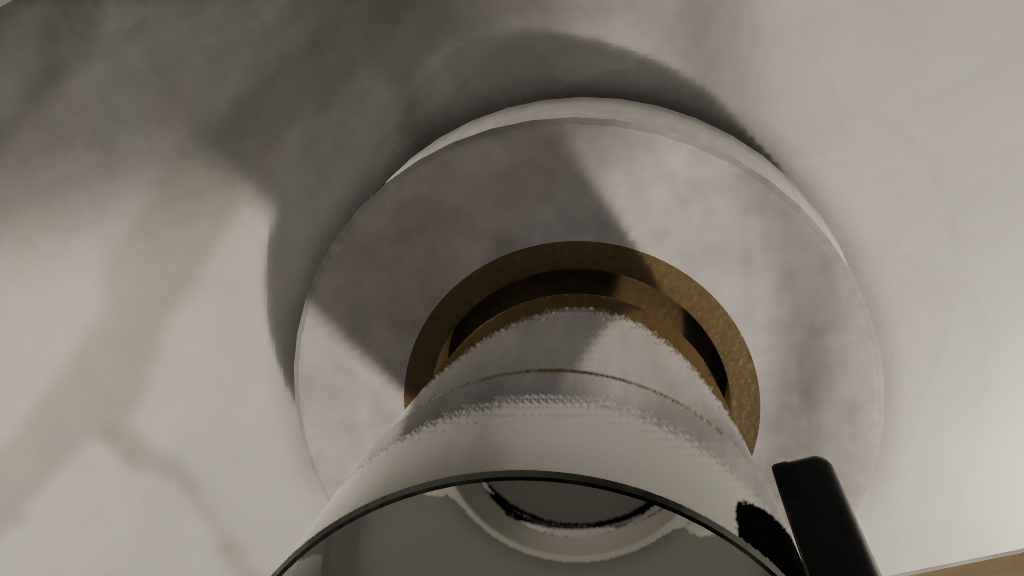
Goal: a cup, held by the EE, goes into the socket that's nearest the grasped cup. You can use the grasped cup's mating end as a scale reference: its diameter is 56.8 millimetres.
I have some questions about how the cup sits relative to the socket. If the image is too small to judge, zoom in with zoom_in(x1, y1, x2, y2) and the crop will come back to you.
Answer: zoom_in(330, 16, 890, 576)
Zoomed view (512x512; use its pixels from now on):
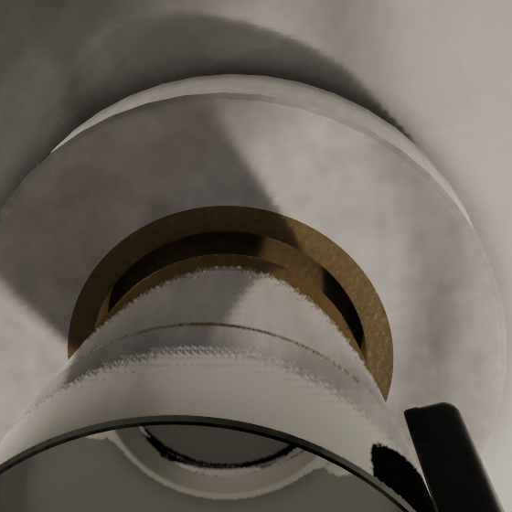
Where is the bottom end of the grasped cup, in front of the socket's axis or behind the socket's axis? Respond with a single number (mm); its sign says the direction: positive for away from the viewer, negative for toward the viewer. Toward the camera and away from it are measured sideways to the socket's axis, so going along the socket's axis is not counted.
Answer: -4.7
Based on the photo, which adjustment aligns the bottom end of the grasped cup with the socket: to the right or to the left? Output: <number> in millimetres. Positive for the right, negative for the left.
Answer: -0.1
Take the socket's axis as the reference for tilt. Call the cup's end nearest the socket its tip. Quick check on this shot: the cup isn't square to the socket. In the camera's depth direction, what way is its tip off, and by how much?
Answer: Away from the camera, 4.3°
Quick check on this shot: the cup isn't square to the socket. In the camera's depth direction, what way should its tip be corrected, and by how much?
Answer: Toward the camera, 4.3°
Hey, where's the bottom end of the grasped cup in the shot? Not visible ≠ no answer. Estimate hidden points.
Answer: (225, 372)
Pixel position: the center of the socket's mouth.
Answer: (226, 361)
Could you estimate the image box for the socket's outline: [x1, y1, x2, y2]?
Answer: [92, 231, 365, 479]
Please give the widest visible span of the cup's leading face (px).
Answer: 232
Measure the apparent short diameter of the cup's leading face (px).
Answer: 214
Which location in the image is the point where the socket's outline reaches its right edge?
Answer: (364, 388)
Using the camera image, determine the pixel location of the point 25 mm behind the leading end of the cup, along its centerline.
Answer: (219, 425)
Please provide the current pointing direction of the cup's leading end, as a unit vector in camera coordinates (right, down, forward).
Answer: [0.10, -0.27, 0.96]
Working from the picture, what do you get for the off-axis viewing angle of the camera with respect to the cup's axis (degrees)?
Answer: 22.6
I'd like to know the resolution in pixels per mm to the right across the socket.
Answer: 4.5
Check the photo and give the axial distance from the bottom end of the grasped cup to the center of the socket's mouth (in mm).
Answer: 14.6
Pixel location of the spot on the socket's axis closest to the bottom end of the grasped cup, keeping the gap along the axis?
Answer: (220, 392)
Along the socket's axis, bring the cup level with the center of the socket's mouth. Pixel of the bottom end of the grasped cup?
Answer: (231, 342)
